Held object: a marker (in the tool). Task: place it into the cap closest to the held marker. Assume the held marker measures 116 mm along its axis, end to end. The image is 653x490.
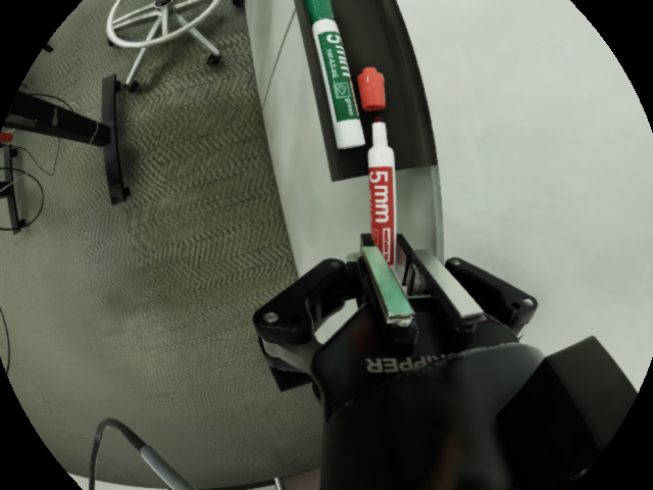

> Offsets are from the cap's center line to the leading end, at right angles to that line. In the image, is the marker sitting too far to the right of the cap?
Yes

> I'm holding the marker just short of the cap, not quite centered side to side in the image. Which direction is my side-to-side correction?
Leftward.

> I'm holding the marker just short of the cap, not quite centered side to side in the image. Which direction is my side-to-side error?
Rightward.
